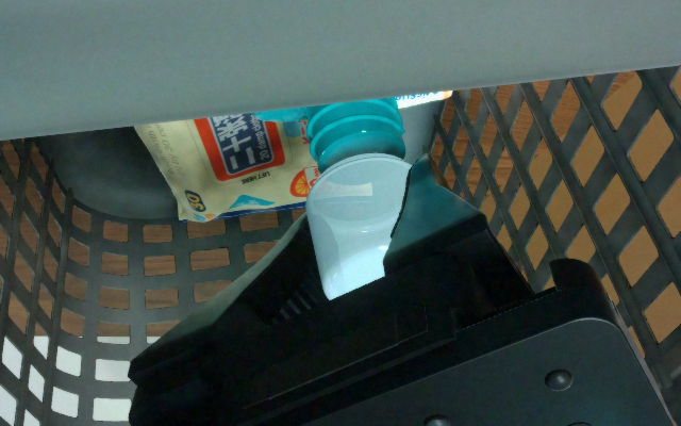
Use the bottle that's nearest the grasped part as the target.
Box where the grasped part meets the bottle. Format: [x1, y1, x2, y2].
[200, 60, 470, 330]
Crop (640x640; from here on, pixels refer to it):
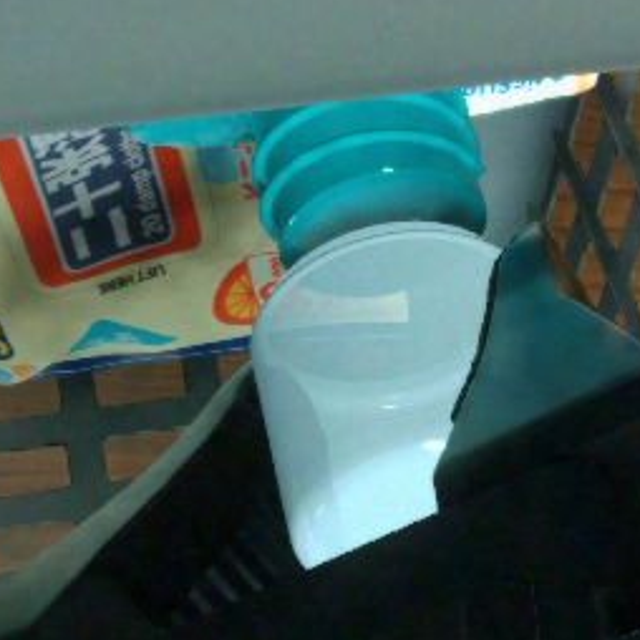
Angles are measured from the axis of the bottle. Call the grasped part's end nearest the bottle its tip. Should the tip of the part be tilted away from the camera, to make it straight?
No
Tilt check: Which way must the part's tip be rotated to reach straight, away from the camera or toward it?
The tip must be rotated 6° toward the camera.
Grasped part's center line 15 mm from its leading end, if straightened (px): (413, 412)
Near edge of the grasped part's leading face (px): (367, 227)
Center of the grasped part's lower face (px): (387, 306)
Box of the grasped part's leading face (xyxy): [264, 221, 509, 382]
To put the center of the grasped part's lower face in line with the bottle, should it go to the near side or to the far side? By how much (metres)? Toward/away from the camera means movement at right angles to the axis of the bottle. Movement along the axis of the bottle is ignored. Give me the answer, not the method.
0.0002 m to the near side
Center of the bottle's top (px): (385, 242)
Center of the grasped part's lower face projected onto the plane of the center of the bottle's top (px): (372, 246)
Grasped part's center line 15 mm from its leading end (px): (411, 405)
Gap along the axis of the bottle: 0.0090 m
